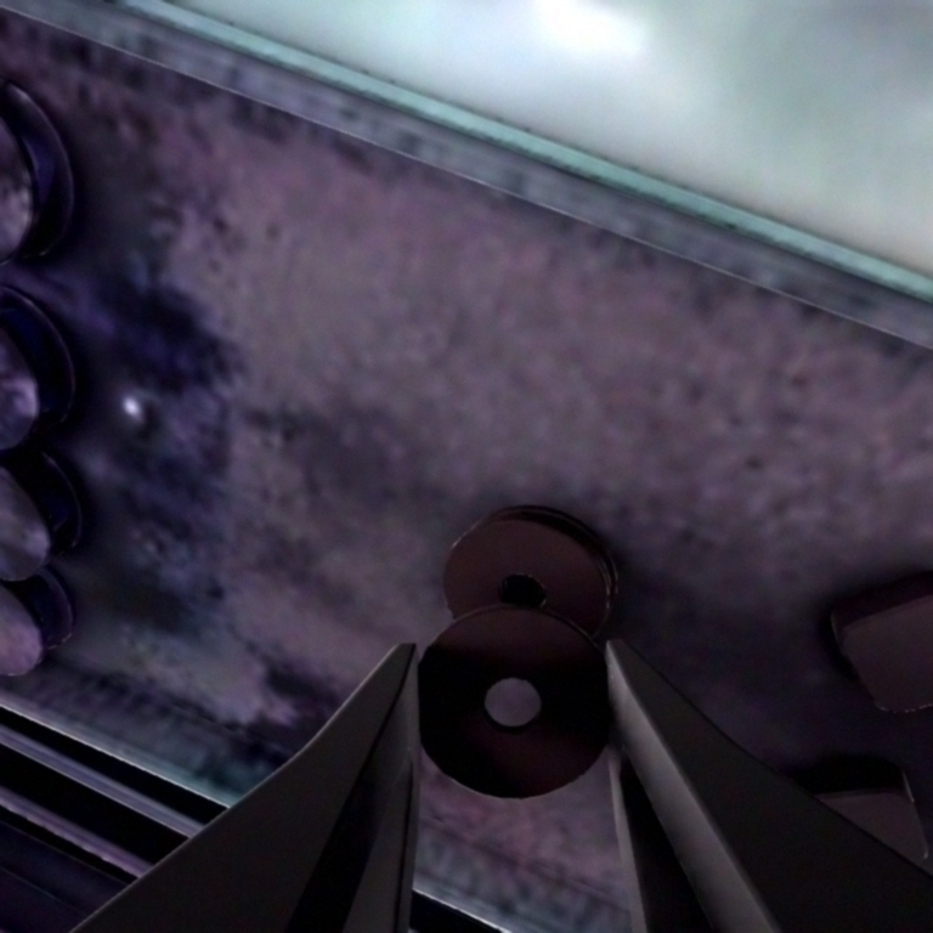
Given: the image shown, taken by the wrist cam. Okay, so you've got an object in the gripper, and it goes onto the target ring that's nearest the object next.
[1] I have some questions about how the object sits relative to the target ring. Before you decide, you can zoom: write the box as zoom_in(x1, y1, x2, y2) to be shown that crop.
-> zoom_in(290, 420, 730, 860)
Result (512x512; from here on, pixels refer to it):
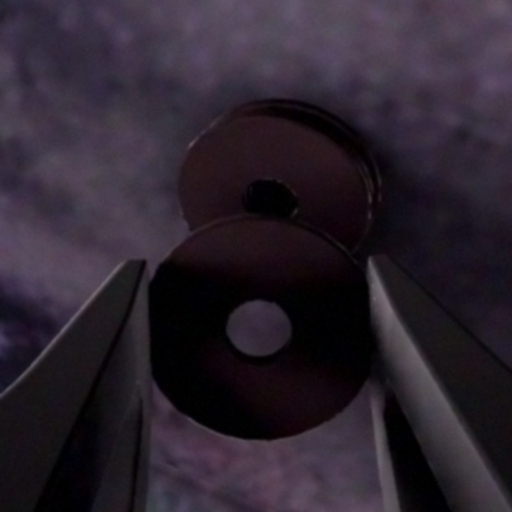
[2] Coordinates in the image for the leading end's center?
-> x=258, y=324
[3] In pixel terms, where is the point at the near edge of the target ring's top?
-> x=293, y=121
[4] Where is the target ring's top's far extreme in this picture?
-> x=249, y=277
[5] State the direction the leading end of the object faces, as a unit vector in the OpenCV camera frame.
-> [0.04, -0.14, 0.99]
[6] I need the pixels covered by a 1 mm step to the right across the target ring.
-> 6.8
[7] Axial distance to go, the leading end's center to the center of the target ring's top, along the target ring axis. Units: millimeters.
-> 24 mm
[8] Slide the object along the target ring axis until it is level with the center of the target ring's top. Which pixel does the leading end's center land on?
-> x=289, y=211
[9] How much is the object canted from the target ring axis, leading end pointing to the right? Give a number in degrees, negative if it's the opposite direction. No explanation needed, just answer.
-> -7
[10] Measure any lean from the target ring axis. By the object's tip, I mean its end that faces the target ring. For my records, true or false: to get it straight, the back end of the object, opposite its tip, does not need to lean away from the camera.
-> False
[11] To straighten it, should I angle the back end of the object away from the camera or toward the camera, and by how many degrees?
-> Away from the camera, 20 degrees
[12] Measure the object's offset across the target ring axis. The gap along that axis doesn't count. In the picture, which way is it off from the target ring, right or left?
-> right
